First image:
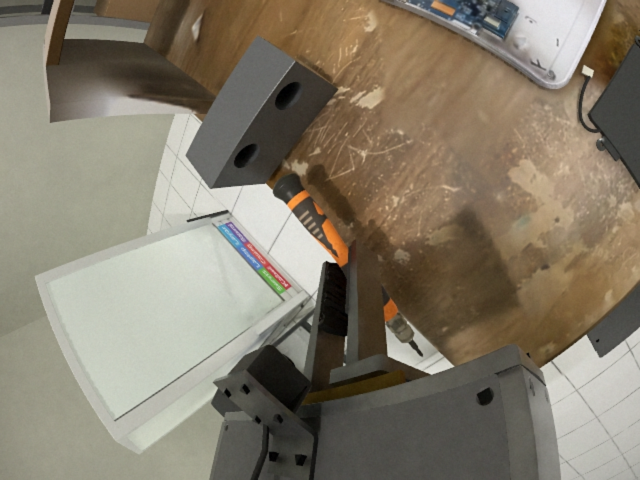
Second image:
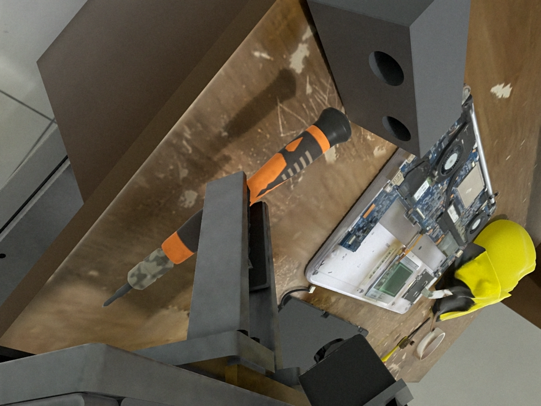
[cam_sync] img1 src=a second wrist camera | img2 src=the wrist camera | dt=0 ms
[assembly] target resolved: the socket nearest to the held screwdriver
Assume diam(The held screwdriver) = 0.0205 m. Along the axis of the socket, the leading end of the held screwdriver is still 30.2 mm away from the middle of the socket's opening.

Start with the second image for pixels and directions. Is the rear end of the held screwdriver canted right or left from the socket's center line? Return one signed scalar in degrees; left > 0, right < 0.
9
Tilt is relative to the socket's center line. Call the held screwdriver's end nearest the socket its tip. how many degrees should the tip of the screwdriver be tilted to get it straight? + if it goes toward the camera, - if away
+2°
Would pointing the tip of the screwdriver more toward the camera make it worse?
No
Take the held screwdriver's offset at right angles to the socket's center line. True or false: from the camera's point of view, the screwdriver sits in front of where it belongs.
False
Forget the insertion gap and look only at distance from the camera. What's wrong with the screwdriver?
Too far from the camera.
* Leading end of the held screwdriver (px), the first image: (280, 178)
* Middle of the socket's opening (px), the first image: (247, 156)
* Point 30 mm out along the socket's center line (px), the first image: (273, 185)
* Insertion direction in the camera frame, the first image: [-0.66, -0.74, 0.15]
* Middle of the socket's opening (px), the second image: (385, 69)
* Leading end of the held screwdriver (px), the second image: (344, 118)
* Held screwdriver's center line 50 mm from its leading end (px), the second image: (269, 176)
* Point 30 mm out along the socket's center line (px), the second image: (345, 112)
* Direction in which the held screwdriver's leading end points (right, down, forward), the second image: [0.79, -0.62, 0.06]
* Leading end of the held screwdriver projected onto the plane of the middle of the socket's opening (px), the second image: (383, 76)
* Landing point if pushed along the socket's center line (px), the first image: (253, 149)
